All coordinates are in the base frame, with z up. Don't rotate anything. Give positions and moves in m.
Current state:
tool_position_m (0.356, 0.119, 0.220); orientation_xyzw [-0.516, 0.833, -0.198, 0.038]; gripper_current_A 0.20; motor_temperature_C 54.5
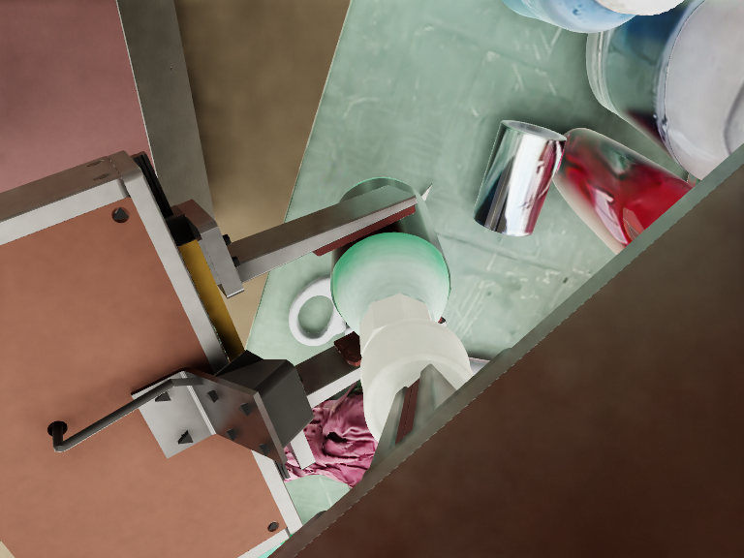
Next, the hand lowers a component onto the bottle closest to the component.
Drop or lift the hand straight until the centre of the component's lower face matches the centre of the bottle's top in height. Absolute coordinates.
(0.356, 0.119, 0.204)

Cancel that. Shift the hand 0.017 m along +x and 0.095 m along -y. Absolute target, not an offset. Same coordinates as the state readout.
(0.373, 0.024, 0.220)
